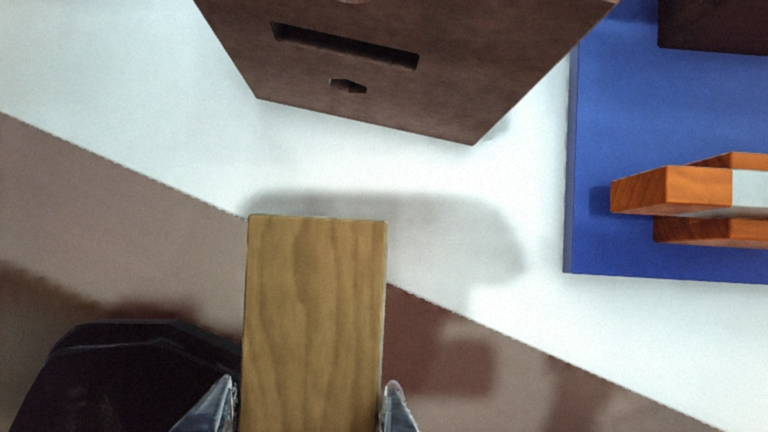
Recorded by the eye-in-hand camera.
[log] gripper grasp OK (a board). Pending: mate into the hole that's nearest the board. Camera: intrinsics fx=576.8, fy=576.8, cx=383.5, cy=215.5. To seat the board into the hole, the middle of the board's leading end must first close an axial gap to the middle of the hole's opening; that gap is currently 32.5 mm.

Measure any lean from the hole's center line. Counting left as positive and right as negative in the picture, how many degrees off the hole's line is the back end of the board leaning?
-10°
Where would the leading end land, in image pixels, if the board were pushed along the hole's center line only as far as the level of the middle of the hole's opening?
[356, 54]
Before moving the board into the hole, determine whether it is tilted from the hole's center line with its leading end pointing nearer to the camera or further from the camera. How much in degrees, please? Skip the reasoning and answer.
5 degrees nearer
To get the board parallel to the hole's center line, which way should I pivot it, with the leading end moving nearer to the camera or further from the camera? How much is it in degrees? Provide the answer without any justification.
5 degrees further
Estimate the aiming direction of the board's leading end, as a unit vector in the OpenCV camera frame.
[0.05, -1.00, -0.03]
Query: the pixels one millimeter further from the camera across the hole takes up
1.8
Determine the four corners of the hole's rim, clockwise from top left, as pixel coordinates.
[268, 20], [420, 54], [415, 72], [276, 41]
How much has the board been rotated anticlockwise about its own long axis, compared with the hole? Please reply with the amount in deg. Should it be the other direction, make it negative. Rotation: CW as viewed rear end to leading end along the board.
6
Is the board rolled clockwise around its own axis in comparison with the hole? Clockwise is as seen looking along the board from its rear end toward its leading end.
No
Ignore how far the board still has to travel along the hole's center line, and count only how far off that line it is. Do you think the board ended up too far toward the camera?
No
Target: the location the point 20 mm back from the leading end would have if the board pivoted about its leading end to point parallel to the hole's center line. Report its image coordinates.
[297, 320]
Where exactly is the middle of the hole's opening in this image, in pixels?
[345, 47]
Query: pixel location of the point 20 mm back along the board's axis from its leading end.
[315, 321]
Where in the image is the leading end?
[320, 216]
